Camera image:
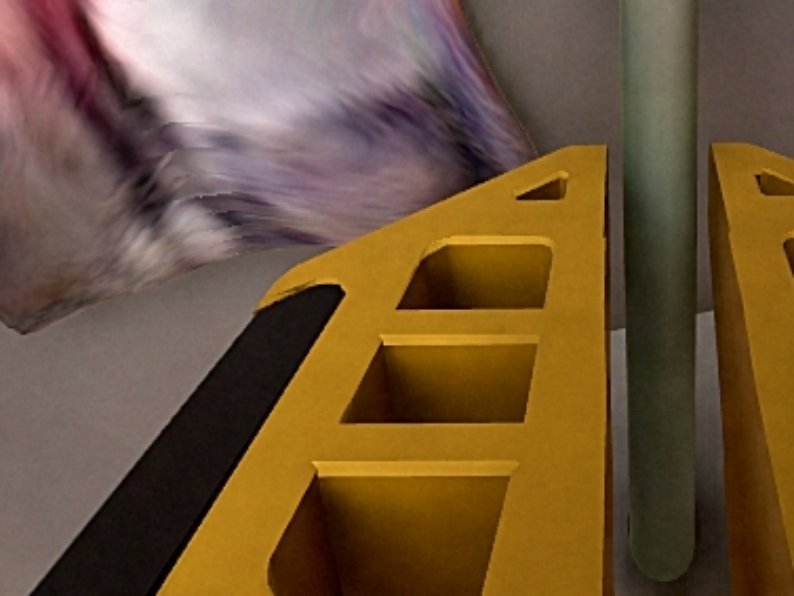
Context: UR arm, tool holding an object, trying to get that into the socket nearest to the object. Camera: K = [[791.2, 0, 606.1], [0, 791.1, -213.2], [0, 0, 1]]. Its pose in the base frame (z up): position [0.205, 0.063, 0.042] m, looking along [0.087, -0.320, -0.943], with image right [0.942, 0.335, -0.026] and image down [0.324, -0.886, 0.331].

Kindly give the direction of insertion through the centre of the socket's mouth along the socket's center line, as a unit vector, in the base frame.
[0.37, -0.93, 0.00]
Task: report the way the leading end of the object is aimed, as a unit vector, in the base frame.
[0.36, -0.93, 0.08]
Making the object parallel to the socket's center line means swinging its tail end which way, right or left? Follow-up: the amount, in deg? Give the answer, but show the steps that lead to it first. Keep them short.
Leading end at (662, 542)
50 mm back along its center line: (660, 205)
If it were straight, that would be at (656, 237)
The difference has a component of 4.2 px right
At about 9.48 px/mm, that's 4.2 / 9.48 = 0.4 mm
Its tail end leans asin(0.4 / 50) = 0° that way
=> 0°
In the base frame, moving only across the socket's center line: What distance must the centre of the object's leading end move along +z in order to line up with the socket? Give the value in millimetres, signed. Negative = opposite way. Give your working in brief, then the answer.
Move right ≈ 0.3 mm, along [0.93, 0.37, 0.02]
Move farther from the camera ≈ 3.7 mm, along [0.02, 0.01, -1.00]
z: 0.3 × 0.02 + 3.7 × -1.0 = -3.7 mm
=> -3.7
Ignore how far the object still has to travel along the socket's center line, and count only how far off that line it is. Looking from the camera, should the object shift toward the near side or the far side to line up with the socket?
Far side
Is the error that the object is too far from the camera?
No
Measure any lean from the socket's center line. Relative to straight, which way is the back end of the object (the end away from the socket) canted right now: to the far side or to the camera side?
Far side
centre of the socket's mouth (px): (664, 524)
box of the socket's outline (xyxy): [626, 480, 701, 571]
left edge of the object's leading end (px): (629, 541)
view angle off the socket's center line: 28°
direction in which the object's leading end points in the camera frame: [0.02, 0.97, 0.25]
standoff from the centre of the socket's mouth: 3.4 mm
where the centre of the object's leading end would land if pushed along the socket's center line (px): (662, 559)
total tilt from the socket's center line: 5°
